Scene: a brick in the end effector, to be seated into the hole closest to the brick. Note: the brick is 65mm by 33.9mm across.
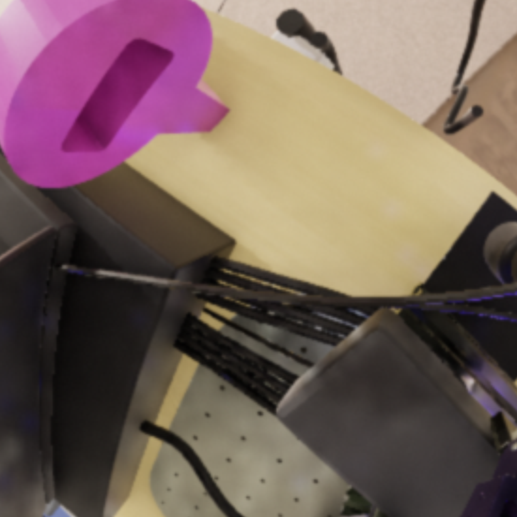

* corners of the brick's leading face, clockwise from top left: [294, 381], [385, 302], [375, 324], [270, 412]
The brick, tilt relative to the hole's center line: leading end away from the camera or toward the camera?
away
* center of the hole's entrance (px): [115, 100]
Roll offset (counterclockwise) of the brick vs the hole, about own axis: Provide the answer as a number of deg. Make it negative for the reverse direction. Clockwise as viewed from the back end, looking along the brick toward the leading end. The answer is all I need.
-0.2
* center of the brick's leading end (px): [328, 357]
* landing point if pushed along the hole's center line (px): [111, 102]
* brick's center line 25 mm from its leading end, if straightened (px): [365, 396]
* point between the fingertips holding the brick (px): [446, 465]
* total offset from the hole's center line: 2 mm
